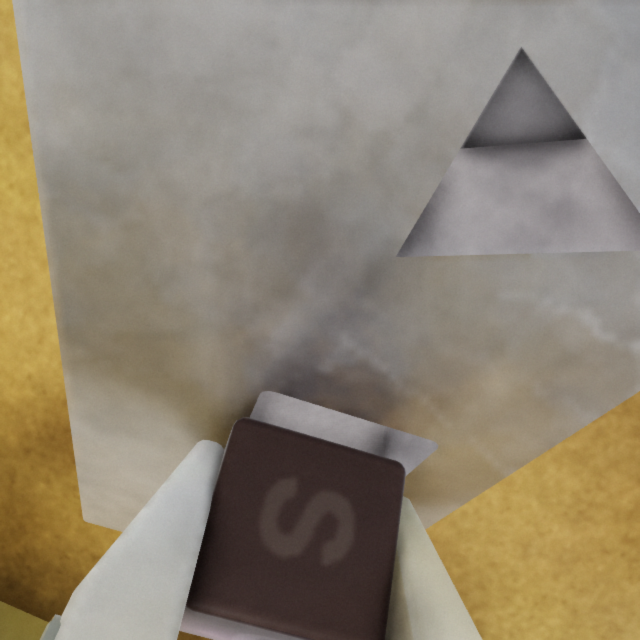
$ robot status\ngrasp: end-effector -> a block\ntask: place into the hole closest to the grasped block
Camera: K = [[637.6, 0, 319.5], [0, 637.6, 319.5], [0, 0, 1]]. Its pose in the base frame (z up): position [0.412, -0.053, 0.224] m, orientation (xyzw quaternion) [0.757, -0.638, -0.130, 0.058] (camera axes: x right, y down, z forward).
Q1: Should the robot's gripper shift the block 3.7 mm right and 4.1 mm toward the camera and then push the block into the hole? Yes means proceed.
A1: Yes. It's already straight, so go ahead.
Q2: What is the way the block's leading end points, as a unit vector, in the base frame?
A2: [0.65, 0.00, -0.76]
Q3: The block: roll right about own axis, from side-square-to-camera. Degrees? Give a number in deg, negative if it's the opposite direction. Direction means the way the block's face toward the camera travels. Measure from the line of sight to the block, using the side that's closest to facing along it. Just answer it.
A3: 9
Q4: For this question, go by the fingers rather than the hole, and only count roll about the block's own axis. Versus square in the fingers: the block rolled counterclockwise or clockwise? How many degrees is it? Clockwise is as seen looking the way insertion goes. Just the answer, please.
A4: counterclockwise, 1°
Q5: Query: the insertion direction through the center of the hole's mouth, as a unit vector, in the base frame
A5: [0.63, 0.00, -0.78]
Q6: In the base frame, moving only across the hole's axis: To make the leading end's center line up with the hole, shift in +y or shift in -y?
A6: -y
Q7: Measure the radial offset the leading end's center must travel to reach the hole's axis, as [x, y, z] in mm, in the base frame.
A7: [3.1, -3.9, 2.5]
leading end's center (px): (305, 465)
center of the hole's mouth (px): (327, 450)
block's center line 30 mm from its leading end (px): (268, 631)
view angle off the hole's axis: 66°
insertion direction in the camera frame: [0.19, -0.80, 0.58]
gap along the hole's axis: 2.1 mm
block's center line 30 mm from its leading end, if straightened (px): (268, 630)
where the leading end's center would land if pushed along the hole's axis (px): (307, 455)
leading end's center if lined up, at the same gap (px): (325, 460)
